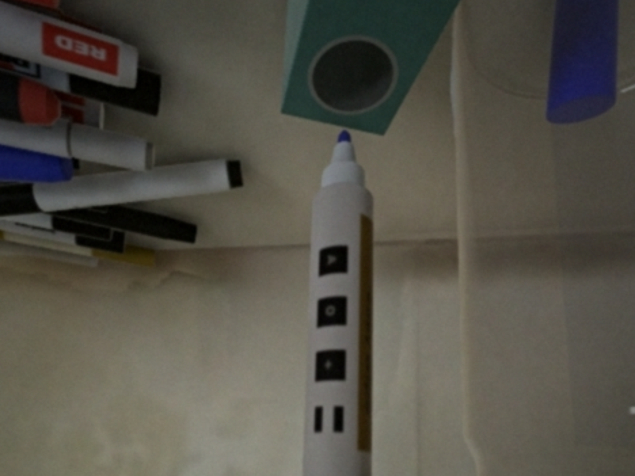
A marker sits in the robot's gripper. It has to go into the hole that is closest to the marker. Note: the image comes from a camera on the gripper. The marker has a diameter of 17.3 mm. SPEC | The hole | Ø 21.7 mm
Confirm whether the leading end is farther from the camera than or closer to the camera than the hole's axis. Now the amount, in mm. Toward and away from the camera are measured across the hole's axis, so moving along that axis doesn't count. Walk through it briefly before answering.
Leading end at [344, 131], hole at [352, 78]
Gap along the axis ≈ 5.6 mm
Pushed straight in, it lands at [345, 114]
Its miss has a component of 35.8 px farther from the camera
Scale that way ≈ 2.95 px/mm
Offset = 35.8 / 2.95 = 12.1 mm
Answer: 12.1 mm farther
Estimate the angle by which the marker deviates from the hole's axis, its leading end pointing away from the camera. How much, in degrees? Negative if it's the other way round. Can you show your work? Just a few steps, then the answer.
If it were straight, the marker would be seen about 48° from end-on
It's seen about 48° from end-on
Its rear end leans 48 - 48 = 0°
Answer: 0
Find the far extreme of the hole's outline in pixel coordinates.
[351, 111]
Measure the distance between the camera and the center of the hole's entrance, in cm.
14.9 cm
